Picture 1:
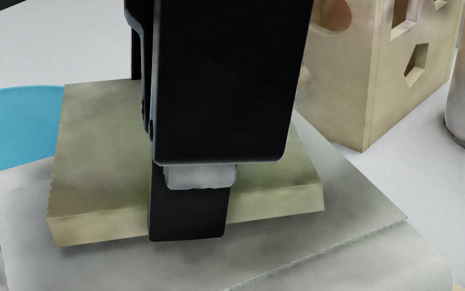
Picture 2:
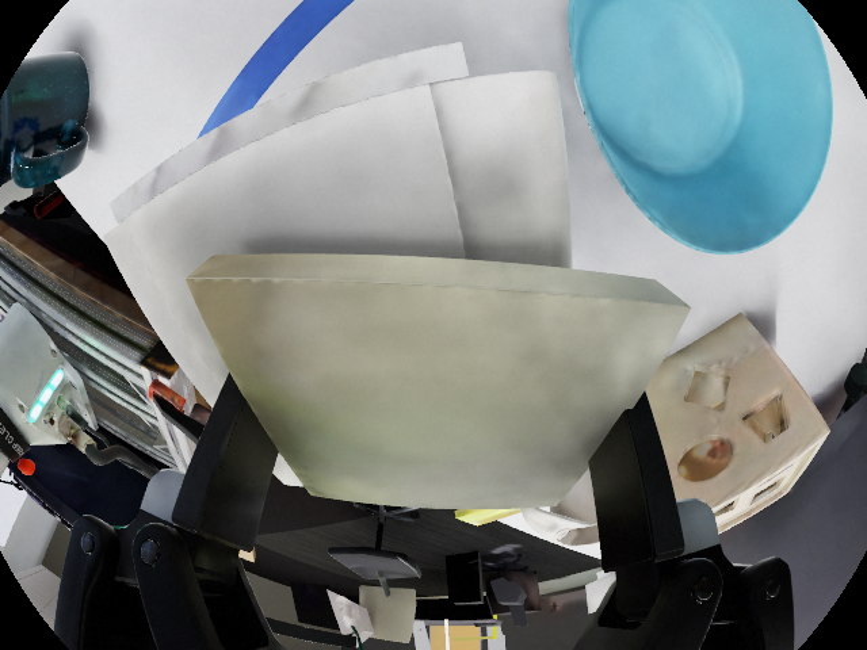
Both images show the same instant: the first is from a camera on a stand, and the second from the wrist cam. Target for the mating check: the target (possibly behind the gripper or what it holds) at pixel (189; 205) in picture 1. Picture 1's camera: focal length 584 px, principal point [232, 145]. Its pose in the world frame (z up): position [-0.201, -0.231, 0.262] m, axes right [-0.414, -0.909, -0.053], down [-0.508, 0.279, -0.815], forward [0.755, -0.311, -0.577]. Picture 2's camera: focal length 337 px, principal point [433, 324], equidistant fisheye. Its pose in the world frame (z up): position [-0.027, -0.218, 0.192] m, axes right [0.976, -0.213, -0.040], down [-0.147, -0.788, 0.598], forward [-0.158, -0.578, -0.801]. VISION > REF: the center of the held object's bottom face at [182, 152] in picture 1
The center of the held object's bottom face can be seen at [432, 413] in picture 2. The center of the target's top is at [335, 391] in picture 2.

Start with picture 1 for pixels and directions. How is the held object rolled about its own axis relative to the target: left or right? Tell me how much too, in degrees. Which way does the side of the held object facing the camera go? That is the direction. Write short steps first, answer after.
Across its leading end, its midline runs from [60, 167] to [296, 139]
Matched to the target, that would run from [63, 183] to [286, 126]
So it's rolled about 13° left
=> left, 13°

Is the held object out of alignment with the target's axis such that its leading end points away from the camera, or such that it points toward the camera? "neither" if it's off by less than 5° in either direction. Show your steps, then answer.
Leading end at [182, 152]
10 mm back along its center line: [180, 128]
If it were straight, that would be at [179, 128]
The difference has a component of 0.1 px away from the camera
At about 1.63 px/mm, that's 0.1 / 1.63 = 0.1 mm
Its back end leans asin(0.1 / 10) = 1° that way, so its leading end points toward the camera
=> neither

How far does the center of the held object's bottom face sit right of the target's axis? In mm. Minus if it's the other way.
-0.1

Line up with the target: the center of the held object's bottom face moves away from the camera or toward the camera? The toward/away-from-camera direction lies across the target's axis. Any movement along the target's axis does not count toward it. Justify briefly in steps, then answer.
Picture 1: leading end at [182, 152], target at [189, 205]
Picture 2: leading end at [432, 413], target at [335, 391]
Let g be the gap along the axis, d the offset away from picture 1's camera, and s the offset to the right in picture 1
s ≈ -0.1 mm
In picture 1 it looks 18.1 mm out along the axis: 0.76 g + 0.65 d = 18.1
In picture 2 it looks 22.1 mm across the axis (right is positive): 0.94 d + 0.33 s = 22.1
Solving: g = 3.7 mm, d = 23.5 mm
=> toward

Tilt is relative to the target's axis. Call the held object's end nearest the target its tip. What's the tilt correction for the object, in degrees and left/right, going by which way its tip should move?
3° right

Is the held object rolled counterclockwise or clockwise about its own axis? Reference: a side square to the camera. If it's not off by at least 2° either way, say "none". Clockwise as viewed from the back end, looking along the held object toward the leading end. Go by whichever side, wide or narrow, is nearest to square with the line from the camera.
counterclockwise
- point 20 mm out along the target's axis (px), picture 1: [182, 153]
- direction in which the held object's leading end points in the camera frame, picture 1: [0.00, 0.83, 0.57]
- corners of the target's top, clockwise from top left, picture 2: [119, 220], [430, 79], [503, 487], [315, 492]
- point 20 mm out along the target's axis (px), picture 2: [313, 462]
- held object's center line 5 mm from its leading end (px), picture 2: [431, 431]
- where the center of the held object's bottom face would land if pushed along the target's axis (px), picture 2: [432, 400]
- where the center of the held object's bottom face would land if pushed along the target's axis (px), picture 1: [183, 161]
